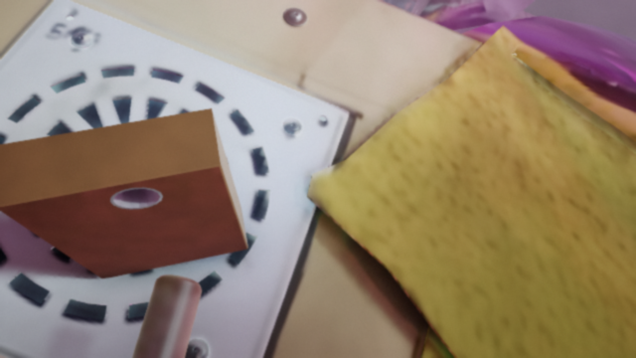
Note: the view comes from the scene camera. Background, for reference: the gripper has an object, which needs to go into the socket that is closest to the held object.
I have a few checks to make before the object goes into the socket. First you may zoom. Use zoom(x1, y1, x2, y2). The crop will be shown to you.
zoom(60, 80, 310, 330)
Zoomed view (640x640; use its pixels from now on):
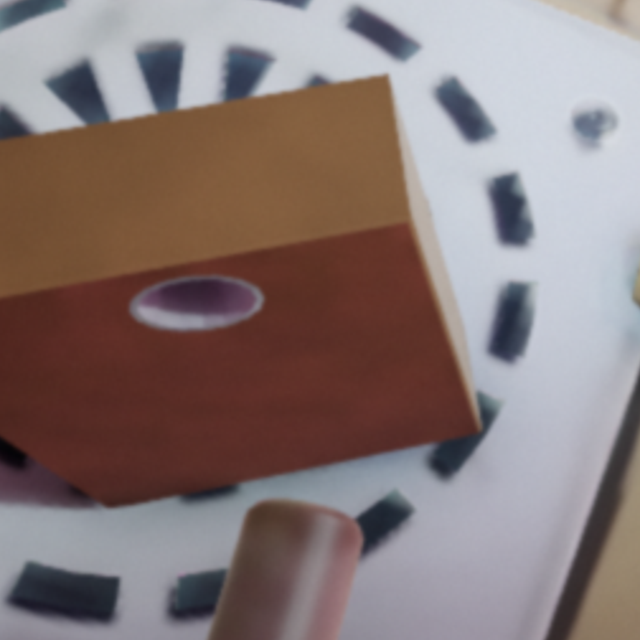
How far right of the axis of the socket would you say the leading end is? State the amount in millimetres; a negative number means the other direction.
+8
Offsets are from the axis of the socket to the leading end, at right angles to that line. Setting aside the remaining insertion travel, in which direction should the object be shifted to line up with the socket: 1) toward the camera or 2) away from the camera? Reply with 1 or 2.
2
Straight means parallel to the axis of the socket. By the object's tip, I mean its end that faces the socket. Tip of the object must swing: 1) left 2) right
1
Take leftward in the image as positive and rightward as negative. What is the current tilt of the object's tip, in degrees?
-21°
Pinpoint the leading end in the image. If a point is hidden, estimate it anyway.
[307, 516]
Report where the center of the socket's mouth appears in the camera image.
[197, 304]
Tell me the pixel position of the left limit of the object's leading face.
[248, 504]
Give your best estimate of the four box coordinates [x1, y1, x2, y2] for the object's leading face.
[248, 495, 366, 536]
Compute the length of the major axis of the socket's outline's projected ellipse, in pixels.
117 px
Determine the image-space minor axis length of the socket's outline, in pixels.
47 px
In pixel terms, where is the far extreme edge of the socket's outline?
[201, 327]
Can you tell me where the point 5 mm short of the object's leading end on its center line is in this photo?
[293, 568]
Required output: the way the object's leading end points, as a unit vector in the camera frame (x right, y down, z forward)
[0.13, -0.85, 0.50]
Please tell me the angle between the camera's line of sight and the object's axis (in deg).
74°
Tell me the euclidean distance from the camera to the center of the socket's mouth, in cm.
14.1 cm
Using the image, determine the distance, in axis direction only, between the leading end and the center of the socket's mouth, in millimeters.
26 mm
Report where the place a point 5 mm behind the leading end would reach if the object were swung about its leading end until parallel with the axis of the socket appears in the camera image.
[313, 569]
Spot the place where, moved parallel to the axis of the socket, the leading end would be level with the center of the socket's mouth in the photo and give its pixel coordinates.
[280, 268]
